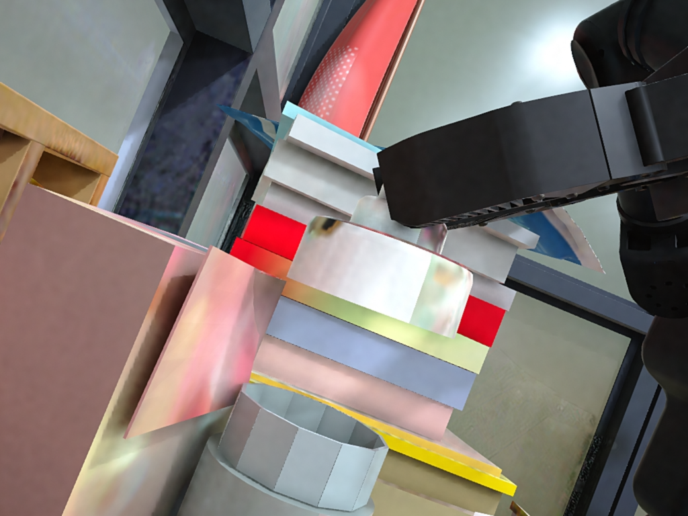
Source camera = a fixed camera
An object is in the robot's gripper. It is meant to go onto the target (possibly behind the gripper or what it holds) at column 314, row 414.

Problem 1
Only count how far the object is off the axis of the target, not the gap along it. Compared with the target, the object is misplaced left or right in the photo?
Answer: Right
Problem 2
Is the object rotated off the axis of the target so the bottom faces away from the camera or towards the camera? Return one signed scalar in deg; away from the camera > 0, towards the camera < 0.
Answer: 0
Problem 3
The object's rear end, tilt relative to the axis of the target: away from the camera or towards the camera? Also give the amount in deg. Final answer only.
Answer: 0 degrees
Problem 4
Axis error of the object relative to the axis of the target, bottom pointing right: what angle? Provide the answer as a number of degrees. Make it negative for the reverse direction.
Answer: 2
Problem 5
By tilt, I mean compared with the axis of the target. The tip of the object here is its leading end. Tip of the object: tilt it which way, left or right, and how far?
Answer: 2° to the left
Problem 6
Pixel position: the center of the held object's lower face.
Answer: (369, 307)
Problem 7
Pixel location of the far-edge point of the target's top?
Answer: (320, 401)
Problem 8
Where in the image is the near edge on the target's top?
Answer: (307, 431)
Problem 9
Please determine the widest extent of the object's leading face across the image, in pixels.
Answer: 178 px
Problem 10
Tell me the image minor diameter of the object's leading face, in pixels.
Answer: 4 px
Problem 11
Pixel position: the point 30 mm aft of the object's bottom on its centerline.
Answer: (399, 226)
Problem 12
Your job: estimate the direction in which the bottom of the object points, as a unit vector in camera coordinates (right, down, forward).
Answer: [-0.35, 0.94, -0.04]
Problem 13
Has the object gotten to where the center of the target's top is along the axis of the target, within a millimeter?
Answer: No
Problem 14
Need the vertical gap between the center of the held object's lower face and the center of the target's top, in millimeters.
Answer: 41.4 mm
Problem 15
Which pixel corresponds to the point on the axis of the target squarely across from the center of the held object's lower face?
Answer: (360, 303)
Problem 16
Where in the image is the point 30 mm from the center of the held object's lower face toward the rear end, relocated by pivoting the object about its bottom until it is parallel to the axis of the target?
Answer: (402, 227)
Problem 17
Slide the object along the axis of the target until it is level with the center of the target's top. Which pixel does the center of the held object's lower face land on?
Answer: (324, 419)
